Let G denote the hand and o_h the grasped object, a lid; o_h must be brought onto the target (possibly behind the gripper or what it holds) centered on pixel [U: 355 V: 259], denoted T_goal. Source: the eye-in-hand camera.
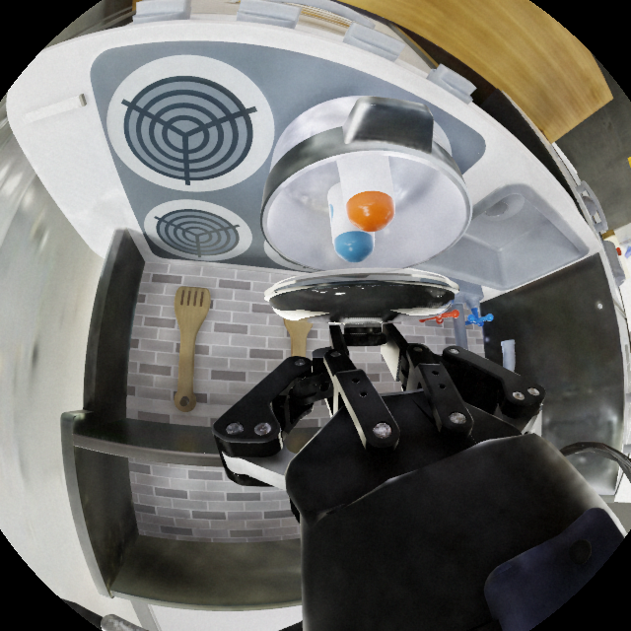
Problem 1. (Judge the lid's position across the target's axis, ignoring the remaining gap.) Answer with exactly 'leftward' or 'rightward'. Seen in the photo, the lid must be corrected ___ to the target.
leftward
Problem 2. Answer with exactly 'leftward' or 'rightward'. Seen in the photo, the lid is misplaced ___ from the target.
rightward
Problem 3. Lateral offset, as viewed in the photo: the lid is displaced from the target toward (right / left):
Right
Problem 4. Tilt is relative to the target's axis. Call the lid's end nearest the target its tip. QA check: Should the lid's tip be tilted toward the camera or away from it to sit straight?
The tip should be tilted 11.1° away from the camera.
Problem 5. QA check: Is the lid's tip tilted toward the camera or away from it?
The tip is tilted 11.1° toward the camera.
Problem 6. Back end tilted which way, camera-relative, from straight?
Away from the camera.
